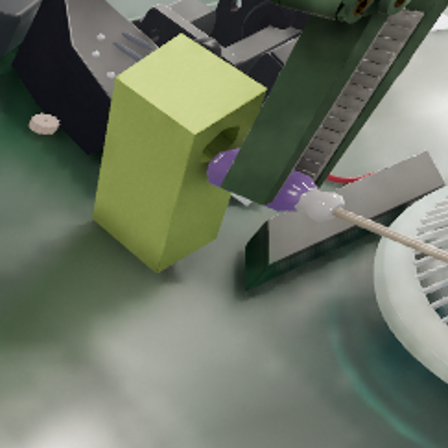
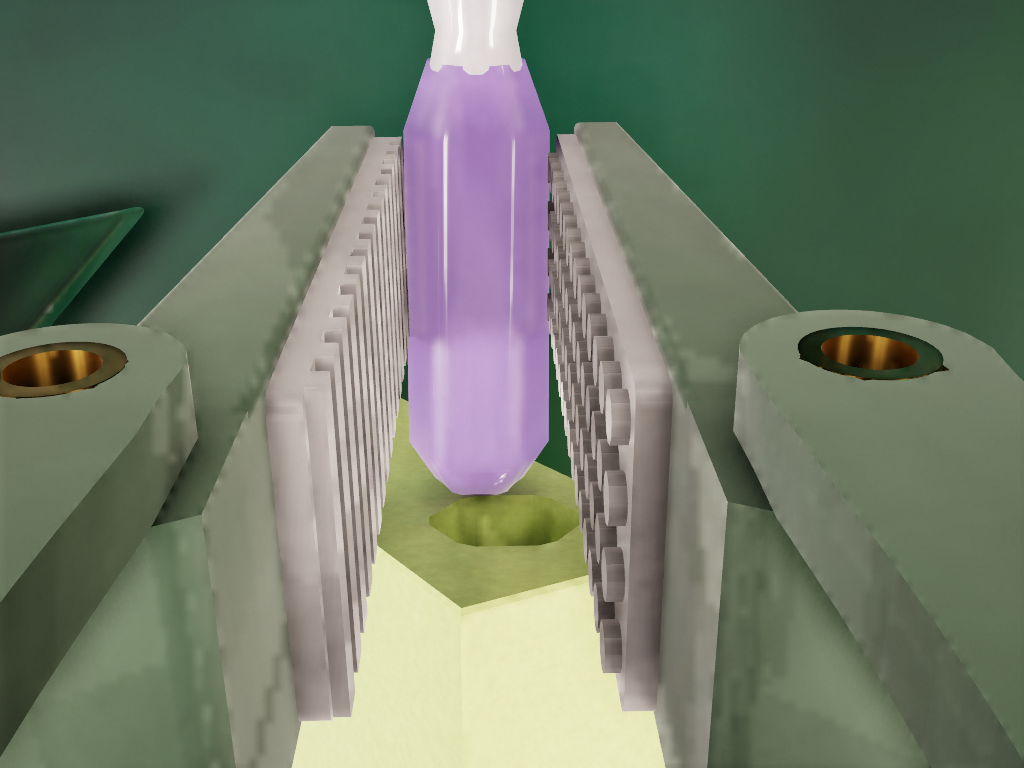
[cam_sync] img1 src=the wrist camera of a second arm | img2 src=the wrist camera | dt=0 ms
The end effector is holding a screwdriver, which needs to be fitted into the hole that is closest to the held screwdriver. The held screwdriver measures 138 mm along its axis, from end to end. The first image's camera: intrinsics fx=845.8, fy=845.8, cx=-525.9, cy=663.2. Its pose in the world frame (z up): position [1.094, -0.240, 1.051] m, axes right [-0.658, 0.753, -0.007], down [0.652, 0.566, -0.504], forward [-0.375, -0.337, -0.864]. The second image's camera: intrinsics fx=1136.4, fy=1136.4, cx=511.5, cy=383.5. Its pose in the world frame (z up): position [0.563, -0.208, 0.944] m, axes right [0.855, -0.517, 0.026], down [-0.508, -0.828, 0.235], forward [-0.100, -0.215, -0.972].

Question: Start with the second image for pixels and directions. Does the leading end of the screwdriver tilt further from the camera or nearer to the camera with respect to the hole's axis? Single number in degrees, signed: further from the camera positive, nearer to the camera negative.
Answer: 10
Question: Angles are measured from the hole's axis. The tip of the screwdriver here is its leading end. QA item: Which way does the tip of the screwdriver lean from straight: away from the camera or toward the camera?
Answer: The tip leans 10° away from the camera.
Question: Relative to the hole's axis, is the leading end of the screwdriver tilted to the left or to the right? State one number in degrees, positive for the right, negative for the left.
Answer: 0
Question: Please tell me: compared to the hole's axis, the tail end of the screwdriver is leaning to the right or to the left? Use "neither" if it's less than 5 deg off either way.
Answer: neither
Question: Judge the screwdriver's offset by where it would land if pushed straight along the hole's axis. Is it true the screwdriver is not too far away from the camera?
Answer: No
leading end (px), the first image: (217, 162)
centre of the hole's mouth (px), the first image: (219, 144)
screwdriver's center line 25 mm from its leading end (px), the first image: (262, 181)
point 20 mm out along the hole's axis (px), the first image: (250, 167)
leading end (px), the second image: (479, 474)
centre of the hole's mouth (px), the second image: (505, 519)
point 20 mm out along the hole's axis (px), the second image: (504, 346)
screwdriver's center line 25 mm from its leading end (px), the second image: (477, 274)
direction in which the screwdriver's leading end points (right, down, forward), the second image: [0.00, 0.92, 0.40]
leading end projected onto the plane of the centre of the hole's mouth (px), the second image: (479, 497)
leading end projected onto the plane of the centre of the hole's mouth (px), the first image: (213, 159)
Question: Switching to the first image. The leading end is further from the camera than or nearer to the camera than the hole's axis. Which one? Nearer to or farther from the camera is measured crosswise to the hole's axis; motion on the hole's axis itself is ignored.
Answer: further
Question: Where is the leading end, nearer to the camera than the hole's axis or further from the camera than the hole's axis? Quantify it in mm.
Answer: further, 6.0 mm
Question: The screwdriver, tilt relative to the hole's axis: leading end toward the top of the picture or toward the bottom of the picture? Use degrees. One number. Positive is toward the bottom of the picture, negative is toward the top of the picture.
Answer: 9
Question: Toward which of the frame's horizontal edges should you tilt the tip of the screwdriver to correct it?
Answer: Toward the top edge
